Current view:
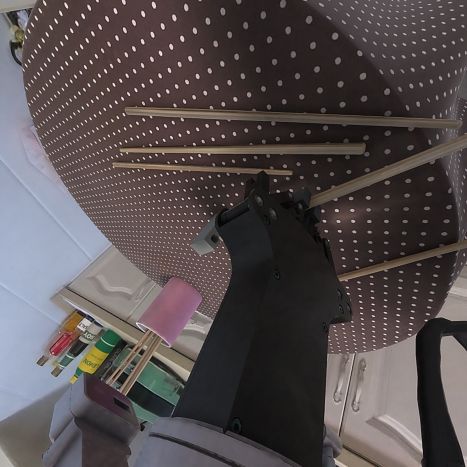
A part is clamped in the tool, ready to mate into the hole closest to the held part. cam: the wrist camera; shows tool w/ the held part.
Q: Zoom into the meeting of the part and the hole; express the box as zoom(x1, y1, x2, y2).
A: zoom(160, 190, 260, 290)
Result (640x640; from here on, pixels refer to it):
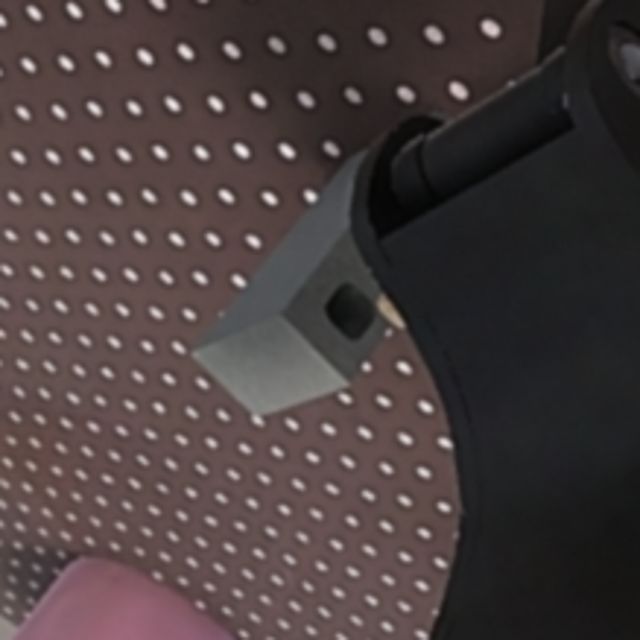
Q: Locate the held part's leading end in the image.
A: (393, 305)
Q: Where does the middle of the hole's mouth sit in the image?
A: (350, 311)
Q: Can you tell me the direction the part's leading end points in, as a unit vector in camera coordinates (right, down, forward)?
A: [-0.63, 0.25, 0.73]
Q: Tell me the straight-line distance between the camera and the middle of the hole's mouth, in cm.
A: 25.8 cm
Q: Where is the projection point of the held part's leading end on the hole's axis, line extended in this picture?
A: (398, 291)
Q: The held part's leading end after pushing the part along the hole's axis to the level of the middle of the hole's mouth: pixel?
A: (345, 324)
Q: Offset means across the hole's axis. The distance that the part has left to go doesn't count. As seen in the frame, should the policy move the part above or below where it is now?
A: Above
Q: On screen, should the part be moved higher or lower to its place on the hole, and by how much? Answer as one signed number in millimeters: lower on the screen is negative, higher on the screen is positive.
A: +1.7 mm
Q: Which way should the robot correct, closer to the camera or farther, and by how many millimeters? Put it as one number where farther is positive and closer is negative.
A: +2.0 mm
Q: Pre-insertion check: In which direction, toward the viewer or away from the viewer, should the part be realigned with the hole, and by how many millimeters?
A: Away from the viewer, 2.0 mm
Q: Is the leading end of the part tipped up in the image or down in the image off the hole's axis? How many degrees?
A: Unclear from this view: probably between 26° up and 4° down. A closer look or another angle would help.
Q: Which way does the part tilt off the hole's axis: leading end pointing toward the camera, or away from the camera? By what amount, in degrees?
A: Hard to tell from this view: probably between 29° toward and 0°. A closer look or another angle would help.
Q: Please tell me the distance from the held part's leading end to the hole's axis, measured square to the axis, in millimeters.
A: 2.6 mm
